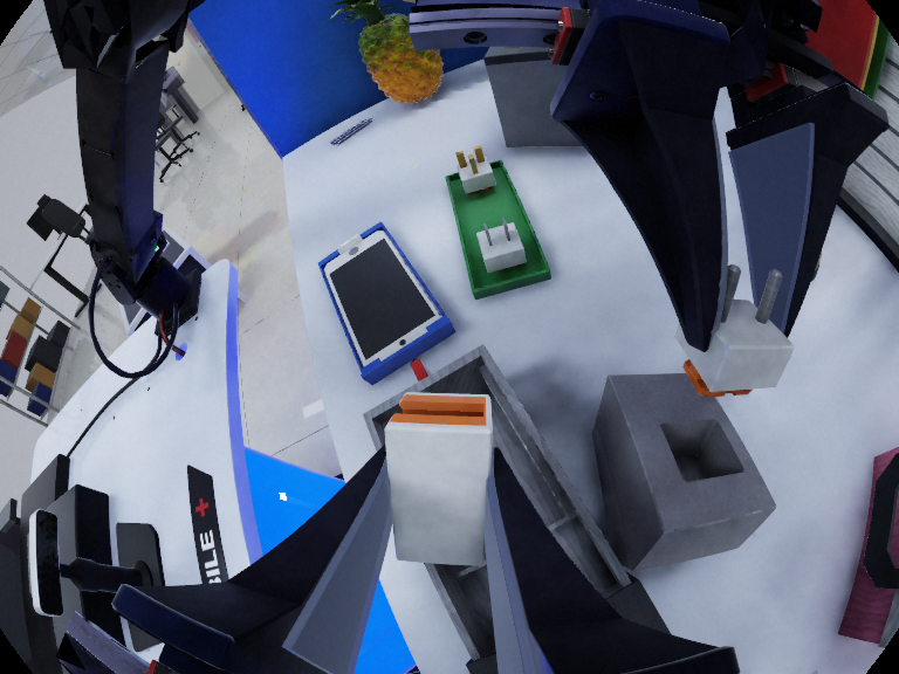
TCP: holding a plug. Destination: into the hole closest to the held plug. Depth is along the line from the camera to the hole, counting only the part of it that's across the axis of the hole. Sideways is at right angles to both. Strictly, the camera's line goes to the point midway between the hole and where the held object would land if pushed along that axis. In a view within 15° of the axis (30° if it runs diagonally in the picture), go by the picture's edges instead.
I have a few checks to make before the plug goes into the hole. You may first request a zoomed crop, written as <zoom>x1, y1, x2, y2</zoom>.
<zoom>500, 230, 880, 610</zoom>
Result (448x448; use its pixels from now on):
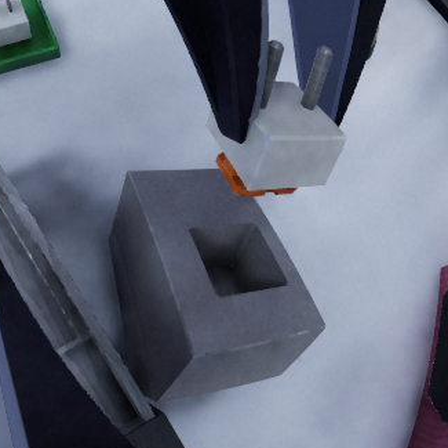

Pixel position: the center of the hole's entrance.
[238, 256]

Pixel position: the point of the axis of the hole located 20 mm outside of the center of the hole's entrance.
[264, 206]

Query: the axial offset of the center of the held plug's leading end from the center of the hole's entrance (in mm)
30.2

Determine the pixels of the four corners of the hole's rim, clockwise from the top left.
[187, 228], [255, 222], [289, 284], [217, 297]

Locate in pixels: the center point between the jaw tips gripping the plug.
[275, 135]

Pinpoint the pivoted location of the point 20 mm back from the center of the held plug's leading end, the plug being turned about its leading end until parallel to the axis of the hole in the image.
[282, 107]

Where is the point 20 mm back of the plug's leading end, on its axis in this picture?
[283, 108]

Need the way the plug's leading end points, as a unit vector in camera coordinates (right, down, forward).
[0.05, 0.84, 0.55]

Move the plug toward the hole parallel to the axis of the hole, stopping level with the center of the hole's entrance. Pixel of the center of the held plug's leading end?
[218, 257]

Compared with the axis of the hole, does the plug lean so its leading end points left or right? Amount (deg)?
1° left

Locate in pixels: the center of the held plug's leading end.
[256, 176]

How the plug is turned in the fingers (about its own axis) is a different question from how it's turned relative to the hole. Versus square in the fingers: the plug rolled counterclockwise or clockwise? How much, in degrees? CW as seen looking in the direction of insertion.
2° clockwise

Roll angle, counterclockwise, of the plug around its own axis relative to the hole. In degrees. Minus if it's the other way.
-1

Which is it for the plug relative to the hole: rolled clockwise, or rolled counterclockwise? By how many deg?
1° clockwise
